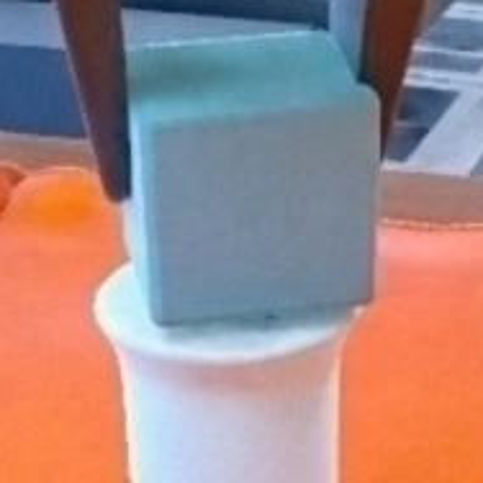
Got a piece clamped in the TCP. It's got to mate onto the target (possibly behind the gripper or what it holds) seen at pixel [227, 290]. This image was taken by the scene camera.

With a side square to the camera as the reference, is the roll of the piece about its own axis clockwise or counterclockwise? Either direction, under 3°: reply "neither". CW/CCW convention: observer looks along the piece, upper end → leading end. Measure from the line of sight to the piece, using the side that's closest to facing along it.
Counterclockwise

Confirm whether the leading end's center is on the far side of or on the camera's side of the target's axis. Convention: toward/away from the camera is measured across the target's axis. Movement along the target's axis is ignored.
Far side

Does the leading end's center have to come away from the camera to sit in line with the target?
No

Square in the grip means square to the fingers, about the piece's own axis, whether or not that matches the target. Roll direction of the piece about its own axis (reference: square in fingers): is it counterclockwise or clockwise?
Counterclockwise

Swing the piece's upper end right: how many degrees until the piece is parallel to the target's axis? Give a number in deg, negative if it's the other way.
-0.2
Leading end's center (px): [246, 275]
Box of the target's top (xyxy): [94, 236, 361, 352]
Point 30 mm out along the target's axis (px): [217, 13]
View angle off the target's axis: 65.0°
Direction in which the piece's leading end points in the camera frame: [0.03, 0.82, 0.56]
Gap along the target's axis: 0.0011 m
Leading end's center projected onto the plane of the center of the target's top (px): [246, 284]
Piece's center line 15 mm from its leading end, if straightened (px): [242, 143]
